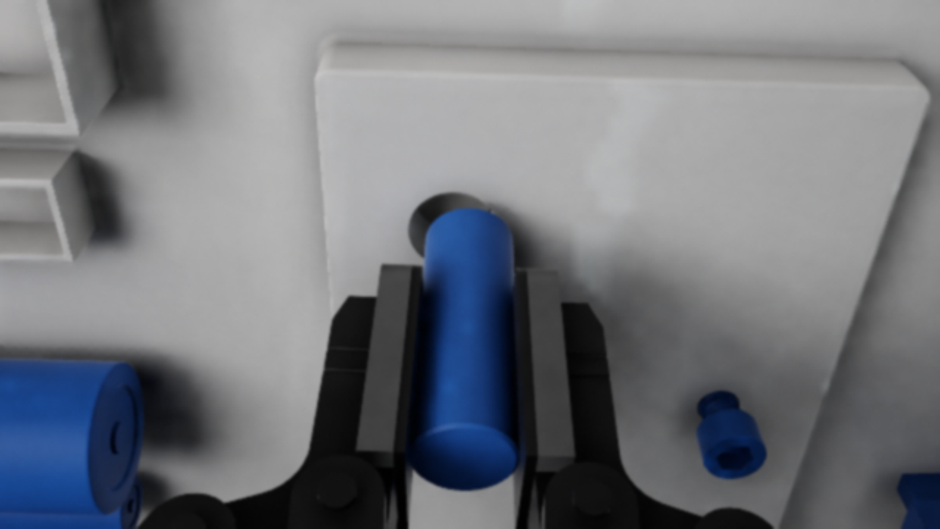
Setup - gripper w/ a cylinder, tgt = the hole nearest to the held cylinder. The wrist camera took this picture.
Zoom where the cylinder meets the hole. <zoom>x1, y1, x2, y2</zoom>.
<zoom>230, 109, 650, 529</zoom>
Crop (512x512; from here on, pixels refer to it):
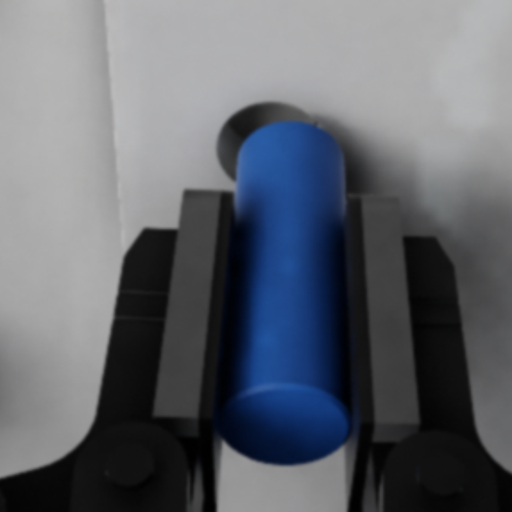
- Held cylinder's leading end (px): [291, 160]
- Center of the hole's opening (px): [271, 150]
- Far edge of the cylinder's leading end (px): [290, 199]
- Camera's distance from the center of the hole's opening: 16.9 cm
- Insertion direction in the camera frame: [0.00, -0.58, 0.82]
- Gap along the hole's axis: 3 mm
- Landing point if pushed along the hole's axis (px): [291, 149]
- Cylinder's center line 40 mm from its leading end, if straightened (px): [290, 342]

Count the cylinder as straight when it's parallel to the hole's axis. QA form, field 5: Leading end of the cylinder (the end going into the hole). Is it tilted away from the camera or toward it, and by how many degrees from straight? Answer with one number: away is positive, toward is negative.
-7°

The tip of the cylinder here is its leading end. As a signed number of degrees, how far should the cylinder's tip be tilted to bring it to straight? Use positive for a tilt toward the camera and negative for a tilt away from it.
-7°

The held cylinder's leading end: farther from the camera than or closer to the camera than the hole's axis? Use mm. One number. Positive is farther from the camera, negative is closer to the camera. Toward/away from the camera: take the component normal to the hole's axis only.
0

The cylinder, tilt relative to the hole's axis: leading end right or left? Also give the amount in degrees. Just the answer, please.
Right, 1°
